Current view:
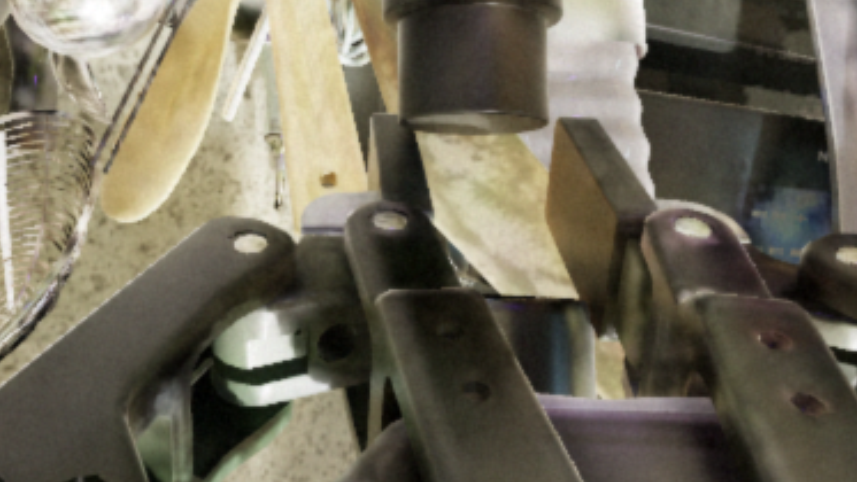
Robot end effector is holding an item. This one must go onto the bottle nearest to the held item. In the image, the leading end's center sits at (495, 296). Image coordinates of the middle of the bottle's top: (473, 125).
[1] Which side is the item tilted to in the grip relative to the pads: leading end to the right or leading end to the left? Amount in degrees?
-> Can't tell exactly from this view: somewhere between 11 deg left and 17 deg right. A closer look or another angle would help.

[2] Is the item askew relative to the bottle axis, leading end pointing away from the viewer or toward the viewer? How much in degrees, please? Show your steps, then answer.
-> If it were straight, the item would be seen about 91° from end-on
It's seen about 92° from end-on
Its tail end leans 92 - 91 = 1° away from the viewer, so its leading end points toward the viewer
Answer: Toward, 1 deg
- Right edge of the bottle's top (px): (551, 125)
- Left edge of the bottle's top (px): (397, 125)
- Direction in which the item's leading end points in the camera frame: [0.03, -0.97, 0.24]
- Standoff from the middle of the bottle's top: 27.2 mm
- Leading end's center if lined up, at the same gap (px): (476, 296)
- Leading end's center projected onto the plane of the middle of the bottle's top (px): (491, 129)
